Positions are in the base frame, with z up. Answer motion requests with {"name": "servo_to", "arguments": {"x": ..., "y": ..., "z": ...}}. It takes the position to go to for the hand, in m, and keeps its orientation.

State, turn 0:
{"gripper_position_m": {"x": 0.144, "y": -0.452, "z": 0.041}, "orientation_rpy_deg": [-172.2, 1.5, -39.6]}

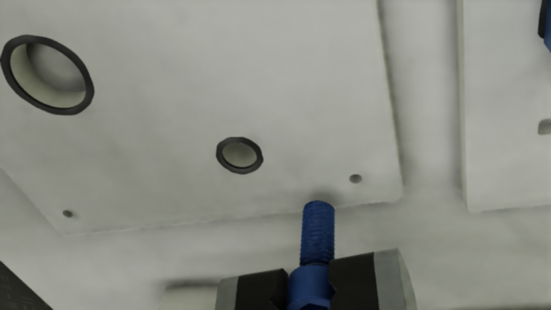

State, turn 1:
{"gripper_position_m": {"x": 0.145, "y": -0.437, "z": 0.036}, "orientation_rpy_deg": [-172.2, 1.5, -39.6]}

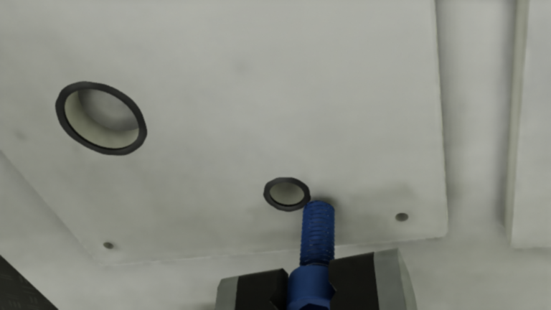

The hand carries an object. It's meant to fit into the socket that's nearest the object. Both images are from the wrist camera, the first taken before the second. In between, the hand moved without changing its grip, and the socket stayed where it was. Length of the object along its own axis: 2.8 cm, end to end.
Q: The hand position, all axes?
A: {"x": 0.145, "y": -0.437, "z": 0.036}
